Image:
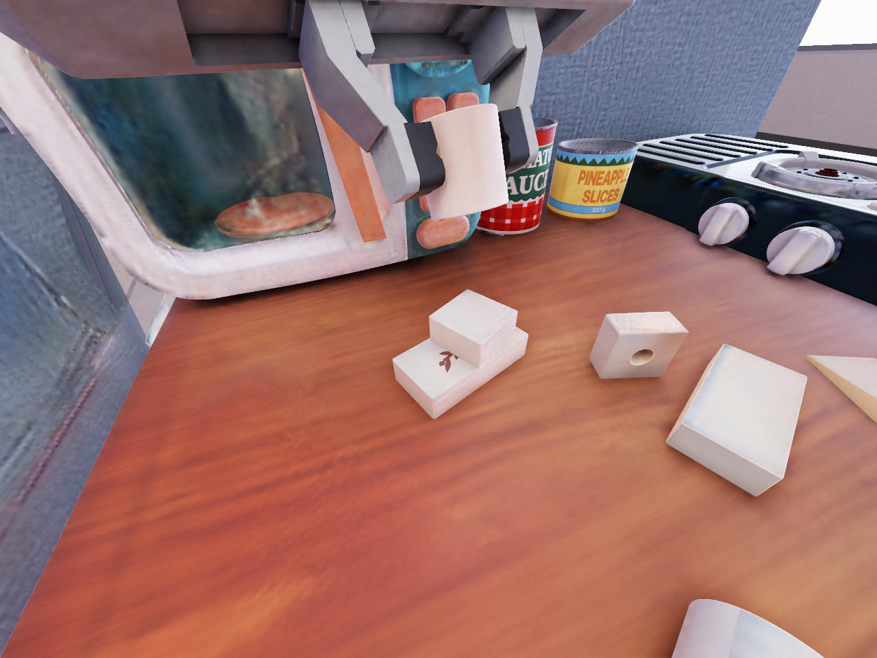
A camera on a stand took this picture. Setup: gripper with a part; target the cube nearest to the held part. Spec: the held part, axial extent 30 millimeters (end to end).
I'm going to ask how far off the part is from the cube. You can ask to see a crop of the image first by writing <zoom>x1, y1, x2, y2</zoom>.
<zoom>320, 20, 650, 350</zoom>
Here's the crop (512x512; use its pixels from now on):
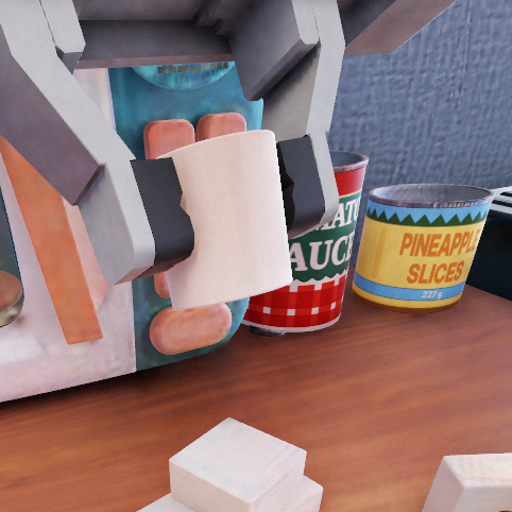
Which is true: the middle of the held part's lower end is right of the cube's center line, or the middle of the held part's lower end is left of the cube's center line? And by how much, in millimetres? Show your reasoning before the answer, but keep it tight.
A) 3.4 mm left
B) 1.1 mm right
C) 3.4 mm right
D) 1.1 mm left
Lower end at (231, 295), cube at (237, 454)
Gap along the axis ≈ 45.9 mm
Pushed straight on, it lands at (226, 447)
Its miss has a component of 11.5 px left
Scale that way ≈ 3.37 px/mm
Offset = 11.5 / 3.37 = 3.4 mm
Answer: A
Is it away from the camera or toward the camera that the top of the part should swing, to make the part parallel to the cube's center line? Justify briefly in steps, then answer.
If it were straight, the part would be seen about 70° from end-on
It's seen about 85° from end-on
Its top leans 85 - 70 = 15° away from the camera, so its lower end points toward the camera
Answer: Toward
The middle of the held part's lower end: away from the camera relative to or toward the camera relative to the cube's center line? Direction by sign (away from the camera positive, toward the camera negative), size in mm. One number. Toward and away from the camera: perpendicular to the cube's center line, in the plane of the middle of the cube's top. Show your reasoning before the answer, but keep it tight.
Lower end at (231, 295), cube at (237, 454)
Gap along the axis ≈ 45.9 mm
Pushed straight on, it lands at (226, 447)
Its miss has a component of 6.6 px away from the camera
Scale that way ≈ 2.03 px/mm
Offset = 6.6 / 2.03 = 3.3 mm
Answer: 3.3
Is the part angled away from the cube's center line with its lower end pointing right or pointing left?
Right
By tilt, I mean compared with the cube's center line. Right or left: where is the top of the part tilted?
left
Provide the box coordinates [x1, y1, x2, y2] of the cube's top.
[166, 415, 308, 503]
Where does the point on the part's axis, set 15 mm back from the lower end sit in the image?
(219, 226)
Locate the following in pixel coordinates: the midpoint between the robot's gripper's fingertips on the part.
(231, 256)
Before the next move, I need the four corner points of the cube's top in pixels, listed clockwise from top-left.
(166, 459), (228, 415), (308, 450), (249, 503)
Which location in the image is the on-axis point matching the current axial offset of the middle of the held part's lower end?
(245, 300)
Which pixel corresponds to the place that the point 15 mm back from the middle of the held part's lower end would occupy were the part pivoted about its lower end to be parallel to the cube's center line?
(233, 227)
